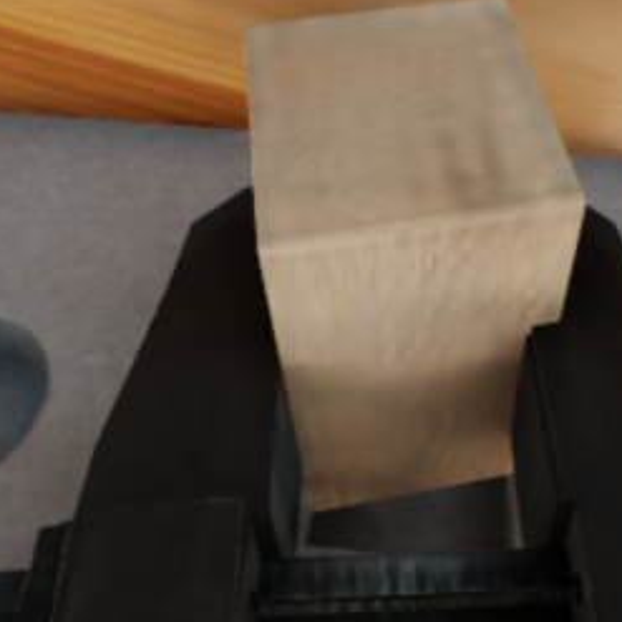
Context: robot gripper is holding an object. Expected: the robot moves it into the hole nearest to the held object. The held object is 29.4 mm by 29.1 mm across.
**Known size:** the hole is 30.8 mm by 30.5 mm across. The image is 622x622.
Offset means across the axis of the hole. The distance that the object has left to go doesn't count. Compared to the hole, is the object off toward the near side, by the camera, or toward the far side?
Toward the far side, 2 mm.

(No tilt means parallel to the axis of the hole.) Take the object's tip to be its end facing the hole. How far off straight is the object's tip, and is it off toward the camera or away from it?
5°, away from the camera

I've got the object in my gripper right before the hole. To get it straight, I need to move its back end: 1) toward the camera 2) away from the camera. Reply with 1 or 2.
2

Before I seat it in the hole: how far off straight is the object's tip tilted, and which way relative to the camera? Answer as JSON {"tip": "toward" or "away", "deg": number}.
{"tip": "away", "deg": 5}

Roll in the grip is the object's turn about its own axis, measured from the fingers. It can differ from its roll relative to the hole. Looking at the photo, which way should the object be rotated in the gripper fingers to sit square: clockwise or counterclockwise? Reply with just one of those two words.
clockwise

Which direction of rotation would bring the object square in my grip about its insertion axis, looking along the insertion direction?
Clockwise

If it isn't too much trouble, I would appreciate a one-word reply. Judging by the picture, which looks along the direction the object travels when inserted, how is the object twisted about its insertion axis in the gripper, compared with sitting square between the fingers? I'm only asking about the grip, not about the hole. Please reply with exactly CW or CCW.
CCW

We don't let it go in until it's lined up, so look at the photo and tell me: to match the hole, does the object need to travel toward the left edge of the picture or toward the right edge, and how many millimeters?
Toward the right edge, 2 mm

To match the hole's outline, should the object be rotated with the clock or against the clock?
with

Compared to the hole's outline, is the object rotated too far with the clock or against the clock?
against

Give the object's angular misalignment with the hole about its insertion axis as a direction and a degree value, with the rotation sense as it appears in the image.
anticlockwise 16 deg
